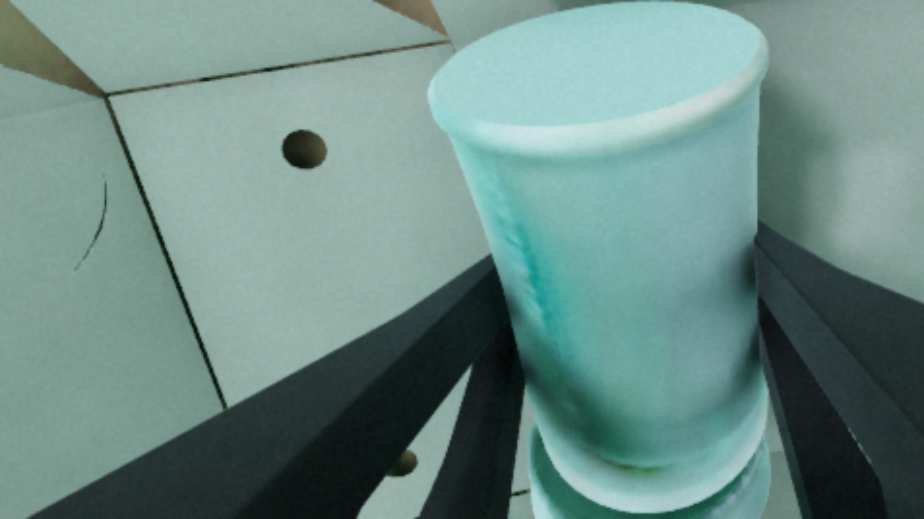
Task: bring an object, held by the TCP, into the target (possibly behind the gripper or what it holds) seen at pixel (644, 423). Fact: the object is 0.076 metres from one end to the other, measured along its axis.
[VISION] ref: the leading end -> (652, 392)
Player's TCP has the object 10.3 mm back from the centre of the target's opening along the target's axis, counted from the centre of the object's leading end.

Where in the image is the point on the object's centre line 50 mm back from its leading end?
(620, 192)
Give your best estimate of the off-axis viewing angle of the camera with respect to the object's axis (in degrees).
38°
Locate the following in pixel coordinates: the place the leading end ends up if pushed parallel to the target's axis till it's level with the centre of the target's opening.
(658, 432)
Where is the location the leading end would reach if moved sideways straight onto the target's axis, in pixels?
(637, 383)
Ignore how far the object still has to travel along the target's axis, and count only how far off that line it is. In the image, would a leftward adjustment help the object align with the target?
Yes
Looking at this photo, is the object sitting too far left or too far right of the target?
It's sitting too far right.
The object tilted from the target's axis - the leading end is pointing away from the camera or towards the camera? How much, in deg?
away, 11°
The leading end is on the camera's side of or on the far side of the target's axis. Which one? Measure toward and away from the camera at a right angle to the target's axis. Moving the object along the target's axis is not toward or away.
camera's side
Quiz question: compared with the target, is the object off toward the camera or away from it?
Toward it
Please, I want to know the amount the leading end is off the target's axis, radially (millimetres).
4.2 mm
